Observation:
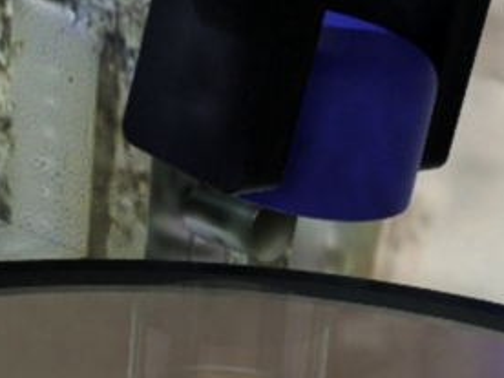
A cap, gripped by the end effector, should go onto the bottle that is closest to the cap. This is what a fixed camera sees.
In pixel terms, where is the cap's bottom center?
(294, 176)

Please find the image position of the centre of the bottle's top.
(231, 312)

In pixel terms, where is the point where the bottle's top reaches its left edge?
(131, 303)

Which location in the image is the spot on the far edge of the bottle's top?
(235, 280)

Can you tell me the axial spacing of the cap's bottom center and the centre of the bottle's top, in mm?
16 mm

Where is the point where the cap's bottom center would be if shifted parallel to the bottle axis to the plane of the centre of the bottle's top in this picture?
(283, 292)

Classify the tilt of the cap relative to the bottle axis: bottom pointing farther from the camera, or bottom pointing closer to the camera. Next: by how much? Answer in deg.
farther, 4°

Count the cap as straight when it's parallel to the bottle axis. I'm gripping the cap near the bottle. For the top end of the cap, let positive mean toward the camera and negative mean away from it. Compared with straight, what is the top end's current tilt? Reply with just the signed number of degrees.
4

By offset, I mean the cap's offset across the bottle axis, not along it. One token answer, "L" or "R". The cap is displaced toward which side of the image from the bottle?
R

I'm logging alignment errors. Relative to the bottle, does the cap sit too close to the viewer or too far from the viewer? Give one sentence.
It sits too far from the viewer.
